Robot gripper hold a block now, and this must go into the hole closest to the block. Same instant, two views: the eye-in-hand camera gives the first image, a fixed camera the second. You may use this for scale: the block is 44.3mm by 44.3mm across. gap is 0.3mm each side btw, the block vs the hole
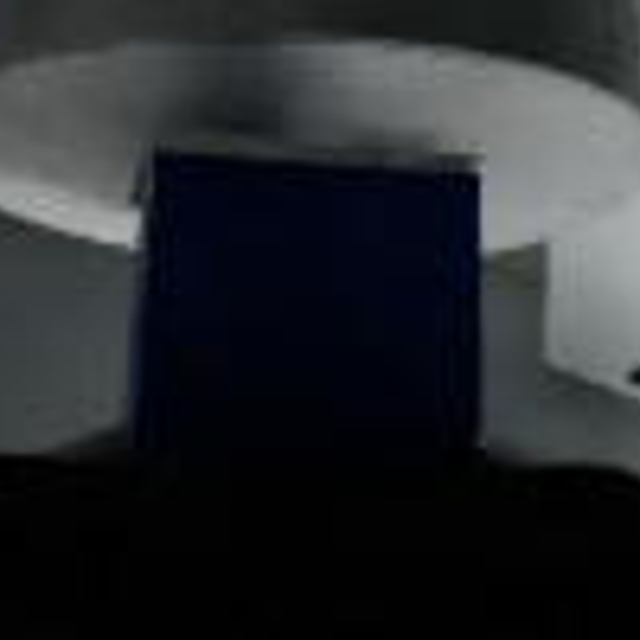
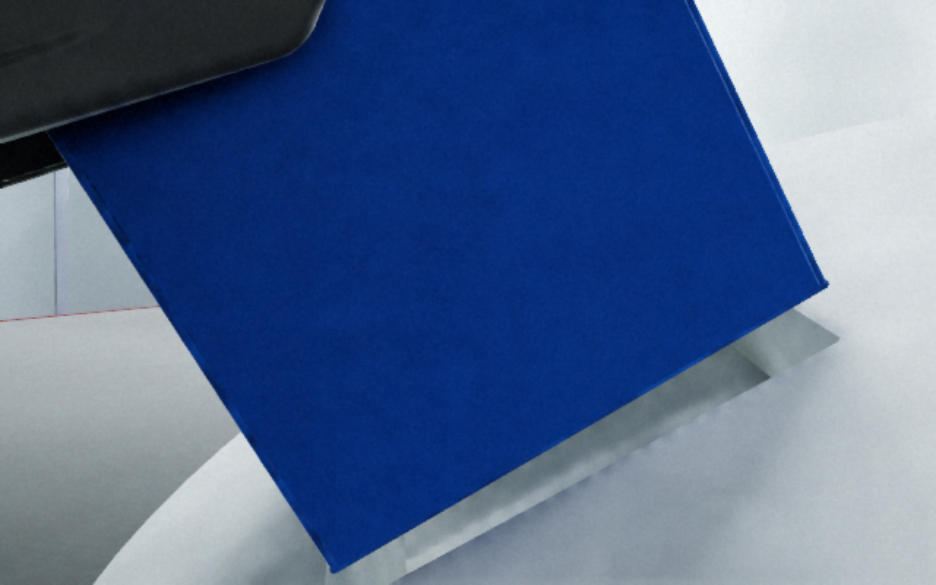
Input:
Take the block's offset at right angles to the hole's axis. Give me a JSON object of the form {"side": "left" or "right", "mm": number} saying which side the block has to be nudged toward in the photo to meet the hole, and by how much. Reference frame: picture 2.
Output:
{"side": "left", "mm": 0.7}
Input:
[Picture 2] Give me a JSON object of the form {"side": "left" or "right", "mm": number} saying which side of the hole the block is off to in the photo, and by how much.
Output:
{"side": "right", "mm": 0.7}
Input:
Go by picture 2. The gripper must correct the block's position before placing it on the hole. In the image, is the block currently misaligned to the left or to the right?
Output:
To the right
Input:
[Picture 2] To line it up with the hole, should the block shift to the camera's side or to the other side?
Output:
the camera's side
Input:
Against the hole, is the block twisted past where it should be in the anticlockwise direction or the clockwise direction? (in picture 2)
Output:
anticlockwise
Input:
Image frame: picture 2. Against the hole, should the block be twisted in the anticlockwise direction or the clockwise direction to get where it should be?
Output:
clockwise
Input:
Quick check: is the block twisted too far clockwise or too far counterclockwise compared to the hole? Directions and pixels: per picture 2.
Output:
counterclockwise
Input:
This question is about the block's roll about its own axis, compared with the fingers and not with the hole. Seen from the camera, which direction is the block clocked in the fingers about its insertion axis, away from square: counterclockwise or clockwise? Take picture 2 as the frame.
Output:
clockwise
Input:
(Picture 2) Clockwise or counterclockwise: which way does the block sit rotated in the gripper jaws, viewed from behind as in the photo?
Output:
Clockwise
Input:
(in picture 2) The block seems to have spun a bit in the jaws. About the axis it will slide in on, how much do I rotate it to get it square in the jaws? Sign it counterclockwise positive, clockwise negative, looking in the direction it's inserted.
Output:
10°
